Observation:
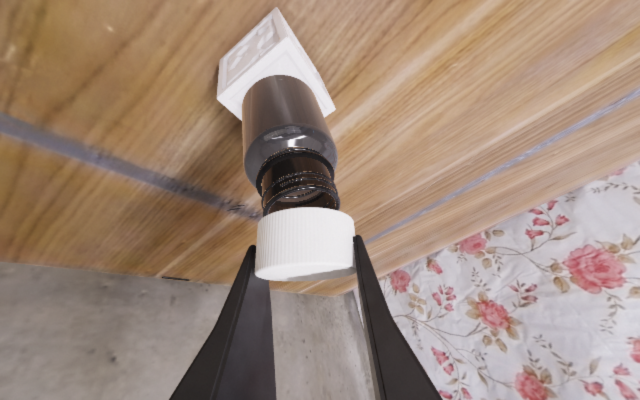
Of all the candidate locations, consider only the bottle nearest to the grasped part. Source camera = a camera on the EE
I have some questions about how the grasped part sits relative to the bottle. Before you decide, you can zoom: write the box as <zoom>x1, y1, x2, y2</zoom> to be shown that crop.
<zoom>250, 180, 400, 330</zoom>
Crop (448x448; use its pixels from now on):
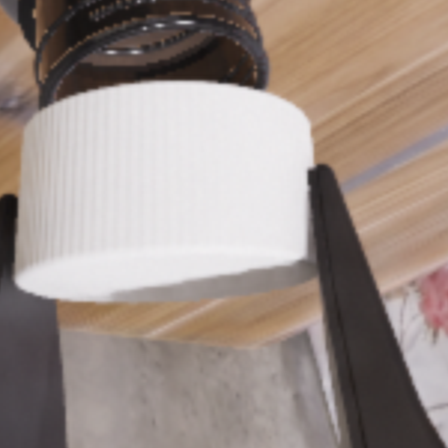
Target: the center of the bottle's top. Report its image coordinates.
(159, 100)
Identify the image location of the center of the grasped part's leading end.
(168, 138)
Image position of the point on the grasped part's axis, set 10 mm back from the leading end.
(170, 213)
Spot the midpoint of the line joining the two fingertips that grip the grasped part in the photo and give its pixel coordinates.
(177, 203)
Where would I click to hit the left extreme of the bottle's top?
(41, 127)
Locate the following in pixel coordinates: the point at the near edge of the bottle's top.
(142, 26)
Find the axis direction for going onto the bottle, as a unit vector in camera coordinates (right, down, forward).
[-0.22, -0.78, 0.59]
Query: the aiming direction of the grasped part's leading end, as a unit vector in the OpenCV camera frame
[-0.05, -0.90, 0.44]
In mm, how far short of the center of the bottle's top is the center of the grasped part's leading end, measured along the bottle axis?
7.6 mm
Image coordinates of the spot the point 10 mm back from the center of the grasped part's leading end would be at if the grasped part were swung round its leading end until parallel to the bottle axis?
(183, 206)
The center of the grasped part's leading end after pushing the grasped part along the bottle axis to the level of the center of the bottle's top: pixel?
(158, 92)
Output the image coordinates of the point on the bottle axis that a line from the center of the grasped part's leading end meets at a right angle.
(169, 146)
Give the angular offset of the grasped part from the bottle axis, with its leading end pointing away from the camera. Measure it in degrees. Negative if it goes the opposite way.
-11
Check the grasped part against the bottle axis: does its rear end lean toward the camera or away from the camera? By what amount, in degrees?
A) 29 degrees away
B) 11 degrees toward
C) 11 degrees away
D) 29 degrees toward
C
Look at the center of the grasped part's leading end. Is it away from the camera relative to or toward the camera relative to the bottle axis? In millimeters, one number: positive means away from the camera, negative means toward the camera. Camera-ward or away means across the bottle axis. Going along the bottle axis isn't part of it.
-2.2
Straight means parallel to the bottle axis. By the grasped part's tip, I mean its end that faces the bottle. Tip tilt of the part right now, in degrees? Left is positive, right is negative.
-10°
